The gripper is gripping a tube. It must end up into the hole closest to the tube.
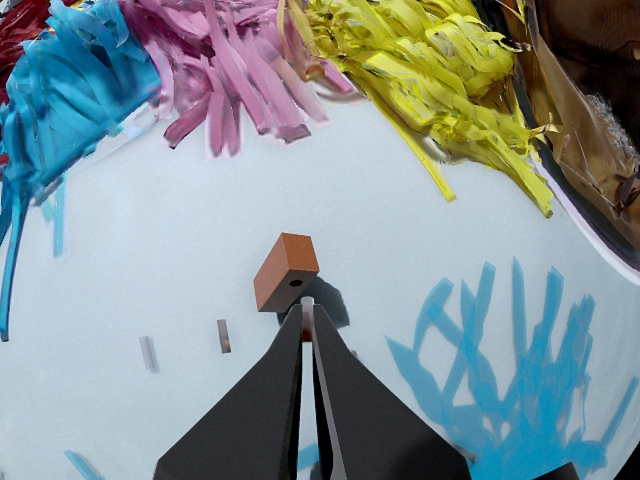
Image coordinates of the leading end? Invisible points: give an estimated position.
(307, 299)

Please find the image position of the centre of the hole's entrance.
(296, 283)

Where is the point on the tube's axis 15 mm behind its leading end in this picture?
(307, 336)

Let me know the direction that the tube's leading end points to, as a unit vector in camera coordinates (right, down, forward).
[-0.02, -0.81, 0.59]

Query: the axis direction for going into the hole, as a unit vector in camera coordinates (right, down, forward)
[-0.23, -0.79, 0.57]

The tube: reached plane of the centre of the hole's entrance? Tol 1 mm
no

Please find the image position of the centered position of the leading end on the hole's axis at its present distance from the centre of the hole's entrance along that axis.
(298, 294)

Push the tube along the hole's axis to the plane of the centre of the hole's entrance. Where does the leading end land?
(304, 287)

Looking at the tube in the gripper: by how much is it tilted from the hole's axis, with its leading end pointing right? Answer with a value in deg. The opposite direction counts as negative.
12

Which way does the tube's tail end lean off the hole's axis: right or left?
left

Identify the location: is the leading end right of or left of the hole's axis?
right

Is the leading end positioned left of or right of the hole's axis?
right

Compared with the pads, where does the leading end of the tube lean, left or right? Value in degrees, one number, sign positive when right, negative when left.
0

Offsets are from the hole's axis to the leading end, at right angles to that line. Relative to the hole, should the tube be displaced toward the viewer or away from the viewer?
Toward the viewer
